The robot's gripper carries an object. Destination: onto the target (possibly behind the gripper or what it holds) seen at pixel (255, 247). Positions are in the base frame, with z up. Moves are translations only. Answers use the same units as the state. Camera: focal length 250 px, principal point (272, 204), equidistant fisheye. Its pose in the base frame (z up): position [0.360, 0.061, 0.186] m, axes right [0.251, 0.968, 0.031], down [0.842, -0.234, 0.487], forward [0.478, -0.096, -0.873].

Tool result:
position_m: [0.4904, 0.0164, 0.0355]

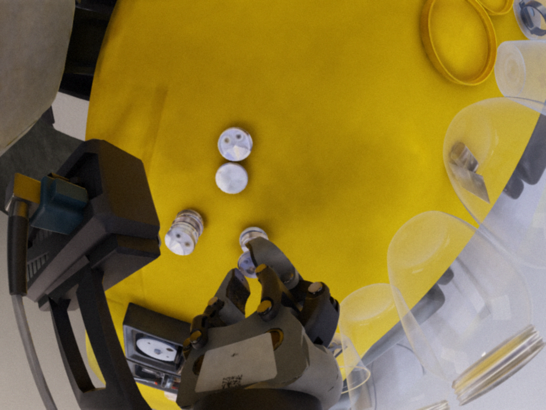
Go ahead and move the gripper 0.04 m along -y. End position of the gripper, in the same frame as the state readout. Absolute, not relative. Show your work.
Now at [0.4904, 0.0164, 0.0355]
Move by [0.0000, -0.0400, 0.0000]
x: 0.4904 + 0.0000 = 0.4904
y: 0.0164 - 0.0400 = -0.0236
z: 0.0355 + 0.0000 = 0.0355
Answer: [0.4904, -0.0236, 0.0355]
